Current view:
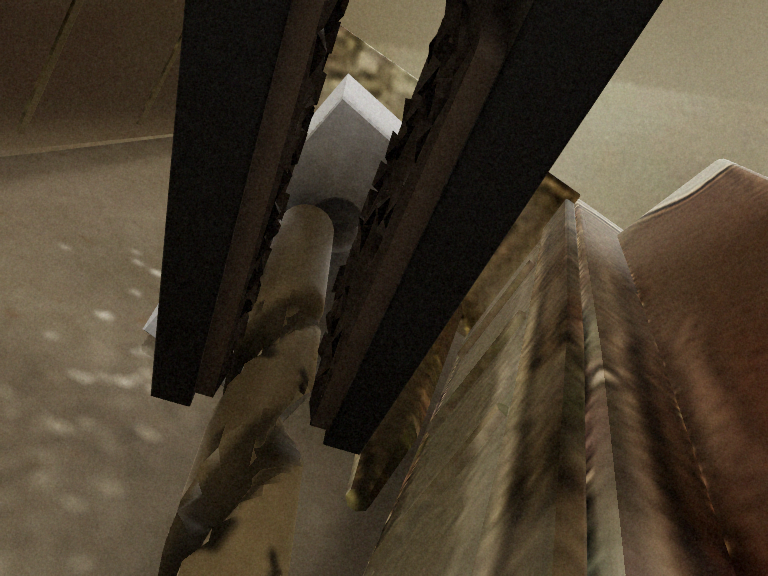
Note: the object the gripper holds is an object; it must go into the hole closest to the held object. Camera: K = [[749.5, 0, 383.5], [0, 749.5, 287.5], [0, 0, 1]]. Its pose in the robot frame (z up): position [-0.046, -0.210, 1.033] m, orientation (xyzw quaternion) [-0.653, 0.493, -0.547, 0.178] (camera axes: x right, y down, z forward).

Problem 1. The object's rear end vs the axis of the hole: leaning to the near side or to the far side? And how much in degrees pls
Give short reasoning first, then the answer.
If it were straight, the object would be seen about 20° from end-on
It's seen about 19° from end-on
Its rear end leans 20 - 19 = 1° to the near side, so its leading end points to the far side
Final answer: Near side, 1°
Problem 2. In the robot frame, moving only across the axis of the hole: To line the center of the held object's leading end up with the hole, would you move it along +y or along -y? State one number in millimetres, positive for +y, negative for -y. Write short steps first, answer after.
Move right ≈ 5.2 mm, along [-0.08, -0.94, 0.34]
Move to the far side ≈ -1.1 mm, along [-0.03, -0.34, -0.94]
y: 5.2 × -0.94 + -1.1 × -0.34 = -4.5 mm
Final answer: -4.5
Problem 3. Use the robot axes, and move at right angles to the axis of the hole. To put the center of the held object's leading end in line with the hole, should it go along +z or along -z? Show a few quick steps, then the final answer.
Move right ≈ 5.2 mm, along [-0.08, -0.94, 0.34]
Move to the far side ≈ -1.1 mm, along [-0.03, -0.34, -0.94]
z: 5.2 × 0.34 + -1.1 × -0.94 = 2.8 mm
Final answer: +z
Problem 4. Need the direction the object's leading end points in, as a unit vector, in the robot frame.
[1.00, -0.09, -0.02]
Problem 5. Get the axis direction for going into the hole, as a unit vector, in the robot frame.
[1.00, -0.09, 0.00]
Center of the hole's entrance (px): (335, 225)
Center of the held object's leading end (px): (306, 229)
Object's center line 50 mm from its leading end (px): (275, 357)
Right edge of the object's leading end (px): (333, 235)
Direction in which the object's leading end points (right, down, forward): [-0.02, -0.39, 0.92]
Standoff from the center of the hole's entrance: 2.5 mm
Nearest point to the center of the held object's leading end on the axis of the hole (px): (335, 229)
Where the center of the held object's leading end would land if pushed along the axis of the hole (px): (307, 225)
